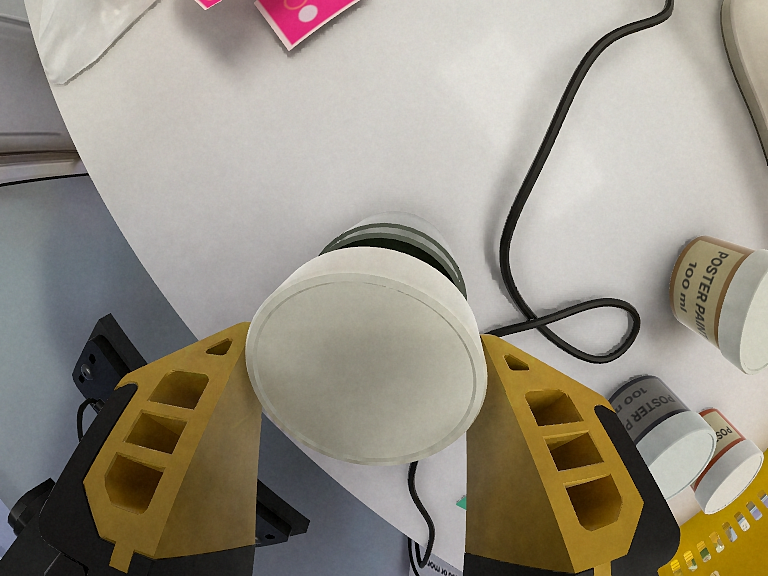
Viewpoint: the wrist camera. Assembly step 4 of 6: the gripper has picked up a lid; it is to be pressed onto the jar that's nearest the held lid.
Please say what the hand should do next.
Swing the lid's tail end 5.2° closer to the camera, pivoting on its leading end. Move the lid 4 mm closer to the camera. Then push it straight on.
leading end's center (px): (370, 352)
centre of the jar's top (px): (380, 319)
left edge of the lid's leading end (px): (269, 320)
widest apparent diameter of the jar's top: 170 px
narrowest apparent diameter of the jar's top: 156 px
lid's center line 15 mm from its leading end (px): (359, 389)
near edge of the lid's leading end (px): (399, 251)
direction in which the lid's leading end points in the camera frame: [0.13, -0.38, 0.92]
